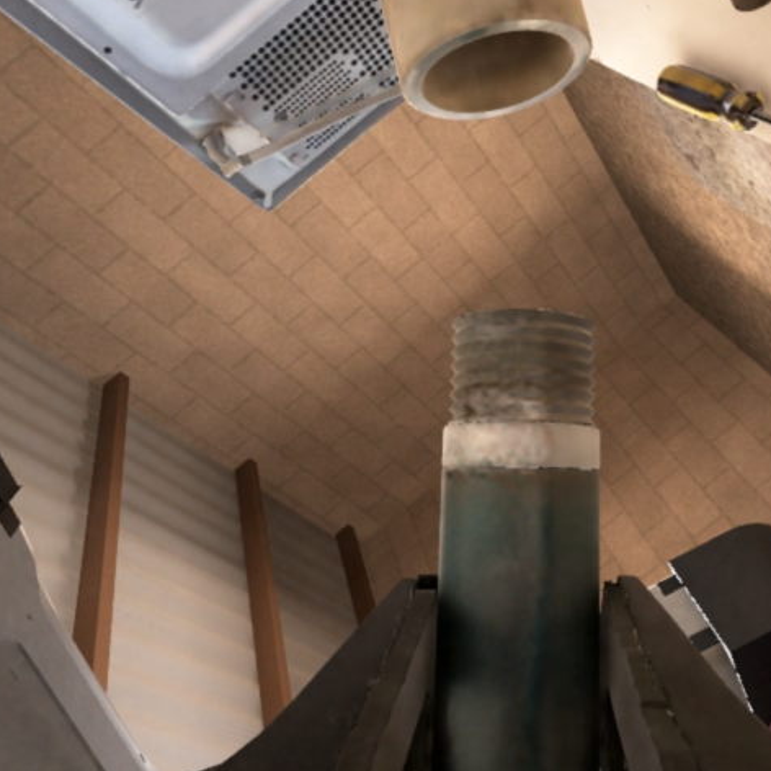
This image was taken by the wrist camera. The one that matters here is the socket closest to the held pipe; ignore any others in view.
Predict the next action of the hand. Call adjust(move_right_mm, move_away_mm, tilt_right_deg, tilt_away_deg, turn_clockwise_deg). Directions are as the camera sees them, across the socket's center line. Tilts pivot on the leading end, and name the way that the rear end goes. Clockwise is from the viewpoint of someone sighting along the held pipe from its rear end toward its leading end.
adjust(5.0, -2.5, 15, 6, 0)

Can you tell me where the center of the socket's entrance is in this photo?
(498, 75)

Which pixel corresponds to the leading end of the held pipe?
(523, 324)

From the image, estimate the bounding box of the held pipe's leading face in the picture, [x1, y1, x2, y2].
[451, 307, 595, 338]

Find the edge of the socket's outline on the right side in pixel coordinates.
(572, 56)

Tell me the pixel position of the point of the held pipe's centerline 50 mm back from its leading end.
(516, 705)

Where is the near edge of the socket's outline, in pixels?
(490, 36)

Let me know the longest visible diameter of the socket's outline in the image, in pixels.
150 px

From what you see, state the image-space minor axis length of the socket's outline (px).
71 px

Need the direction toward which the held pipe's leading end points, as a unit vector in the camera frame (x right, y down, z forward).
[0.02, -0.99, 0.17]

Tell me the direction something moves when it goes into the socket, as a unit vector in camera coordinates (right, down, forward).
[-0.24, -0.97, 0.08]

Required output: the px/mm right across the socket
7.1

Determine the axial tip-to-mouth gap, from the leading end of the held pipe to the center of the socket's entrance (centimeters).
3.5 cm

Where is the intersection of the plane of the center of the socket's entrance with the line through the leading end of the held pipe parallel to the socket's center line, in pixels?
(466, 92)

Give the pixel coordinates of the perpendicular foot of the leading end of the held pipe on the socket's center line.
(558, 313)

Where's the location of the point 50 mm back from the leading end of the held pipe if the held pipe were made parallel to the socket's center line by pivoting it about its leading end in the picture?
(613, 683)
